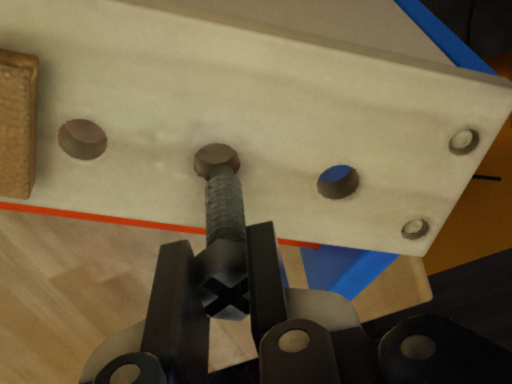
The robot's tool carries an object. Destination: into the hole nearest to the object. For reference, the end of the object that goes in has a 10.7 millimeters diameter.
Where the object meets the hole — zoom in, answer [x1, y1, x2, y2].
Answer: [160, 90, 310, 240]
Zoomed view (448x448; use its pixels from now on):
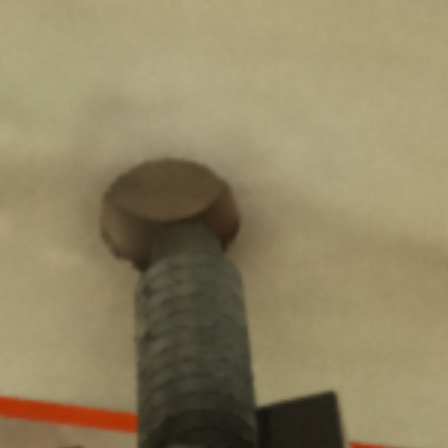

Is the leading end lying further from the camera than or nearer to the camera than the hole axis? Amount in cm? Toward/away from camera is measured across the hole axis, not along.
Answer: Further, 0.38 cm

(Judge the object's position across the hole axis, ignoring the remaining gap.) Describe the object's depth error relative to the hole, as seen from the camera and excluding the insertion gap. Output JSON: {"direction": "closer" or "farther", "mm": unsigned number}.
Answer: {"direction": "farther", "mm": 3.8}

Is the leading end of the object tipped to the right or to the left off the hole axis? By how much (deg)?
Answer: Right, 1°

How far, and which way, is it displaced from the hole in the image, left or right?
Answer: 1.5 mm right

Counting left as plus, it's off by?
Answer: -1.5 mm
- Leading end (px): (186, 249)
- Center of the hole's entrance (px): (169, 218)
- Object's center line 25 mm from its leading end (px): (196, 403)
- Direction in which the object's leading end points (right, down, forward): [-0.09, -0.59, 0.80]
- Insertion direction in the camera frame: [-0.10, -0.60, 0.79]

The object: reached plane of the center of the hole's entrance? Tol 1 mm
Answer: Yes
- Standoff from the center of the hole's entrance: 0.04 cm
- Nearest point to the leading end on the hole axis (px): (169, 220)
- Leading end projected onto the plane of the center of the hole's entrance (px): (186, 247)
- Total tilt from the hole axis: 1°
